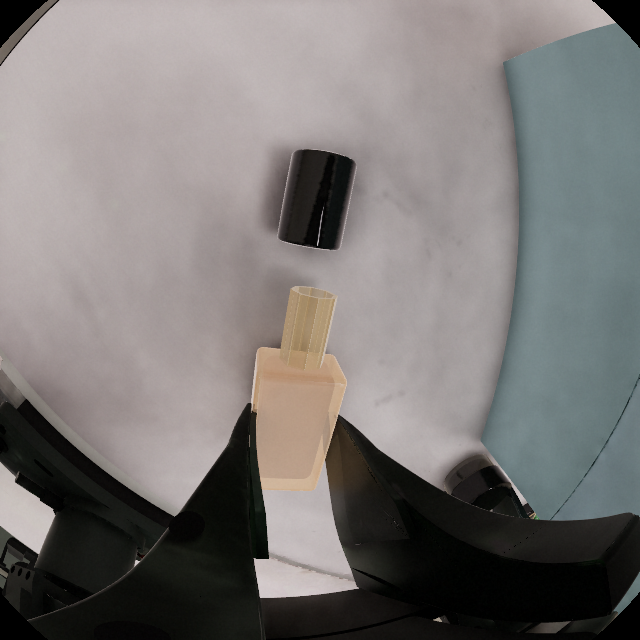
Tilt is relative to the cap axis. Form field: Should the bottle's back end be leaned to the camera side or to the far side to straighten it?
The back end should be leaned 3° to the far side.
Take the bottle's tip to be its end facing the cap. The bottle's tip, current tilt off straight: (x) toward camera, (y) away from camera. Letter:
y
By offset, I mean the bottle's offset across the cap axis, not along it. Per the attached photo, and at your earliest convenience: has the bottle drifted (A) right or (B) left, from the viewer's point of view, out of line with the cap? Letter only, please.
A
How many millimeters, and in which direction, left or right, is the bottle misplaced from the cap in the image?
4.9 mm, right
